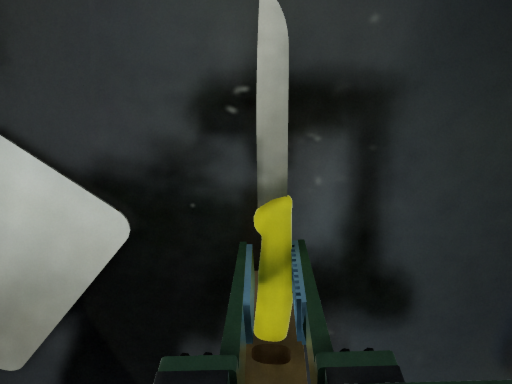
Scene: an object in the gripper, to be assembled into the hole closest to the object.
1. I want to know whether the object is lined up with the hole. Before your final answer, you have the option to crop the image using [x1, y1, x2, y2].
[170, 210, 340, 380]
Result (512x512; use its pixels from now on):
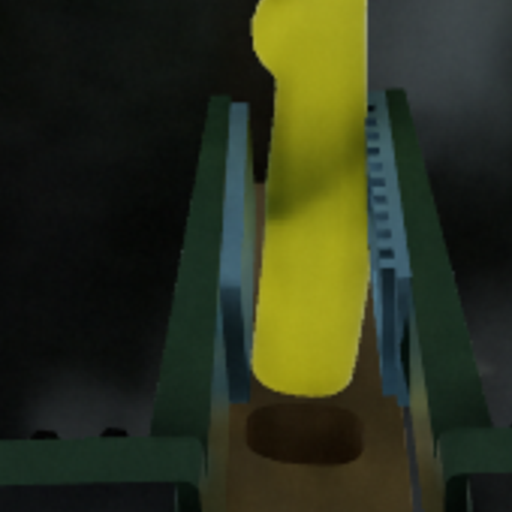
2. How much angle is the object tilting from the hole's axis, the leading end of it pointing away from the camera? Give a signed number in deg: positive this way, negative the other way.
0
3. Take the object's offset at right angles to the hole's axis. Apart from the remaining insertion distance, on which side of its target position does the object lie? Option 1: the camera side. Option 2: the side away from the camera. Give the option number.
2
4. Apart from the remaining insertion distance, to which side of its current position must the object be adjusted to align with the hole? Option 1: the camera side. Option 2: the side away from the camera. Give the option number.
1
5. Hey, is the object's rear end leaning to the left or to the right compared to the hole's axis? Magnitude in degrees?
0 degrees
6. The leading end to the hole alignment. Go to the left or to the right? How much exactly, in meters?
right, 0.0003 m
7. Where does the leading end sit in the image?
[305, 386]
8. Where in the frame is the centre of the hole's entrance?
[304, 433]
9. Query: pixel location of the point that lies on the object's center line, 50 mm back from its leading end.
[314, 181]
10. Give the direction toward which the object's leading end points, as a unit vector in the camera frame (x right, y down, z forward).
[-0.01, 0.88, 0.47]
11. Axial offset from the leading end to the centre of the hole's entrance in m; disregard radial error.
0.0111 m
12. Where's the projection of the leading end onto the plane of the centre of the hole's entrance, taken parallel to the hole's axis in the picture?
[303, 426]
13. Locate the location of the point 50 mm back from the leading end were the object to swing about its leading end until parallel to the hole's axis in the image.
[314, 182]
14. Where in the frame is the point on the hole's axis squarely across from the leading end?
[306, 393]
